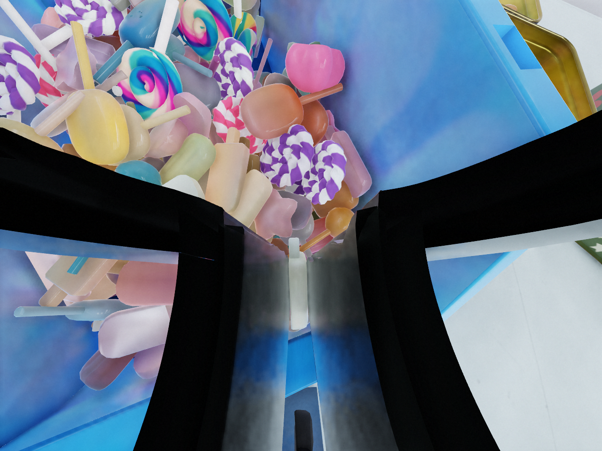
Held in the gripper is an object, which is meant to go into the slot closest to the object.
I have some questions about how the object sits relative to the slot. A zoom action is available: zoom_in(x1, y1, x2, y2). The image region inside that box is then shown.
zoom_in(170, 101, 520, 451)
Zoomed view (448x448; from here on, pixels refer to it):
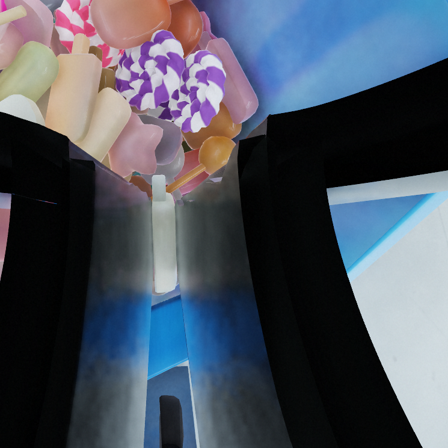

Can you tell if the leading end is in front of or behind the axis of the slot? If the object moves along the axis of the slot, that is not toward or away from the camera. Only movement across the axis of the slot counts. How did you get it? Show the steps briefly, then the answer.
Leading end at (165, 283), slot at (171, 422)
Gap along the axis ≈ 37.8 mm
Pushed straight in, it lands at (169, 388)
Its miss has a component of 34.3 px away from the viewer
Scale that way ≈ 3.54 px/mm
Offset = 34.3 / 3.54 = 9.7 mm
Final answer: behind

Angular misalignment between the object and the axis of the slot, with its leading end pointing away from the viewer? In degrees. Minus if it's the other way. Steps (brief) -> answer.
Leading end at (165, 283)
30 mm back along its center line: (162, 185)
If it were straight, that would be at (161, 183)
The difference has a component of 1.2 px toward the viewer
At about 1.11 px/mm, that's 1.2 / 1.11 = 1.1 mm
Its tail end leans asin(1.1 / 30) = 2° that way, so its leading end points away from the viewer
Final answer: 2

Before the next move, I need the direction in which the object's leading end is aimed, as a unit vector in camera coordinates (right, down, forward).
[0.02, 0.97, 0.24]
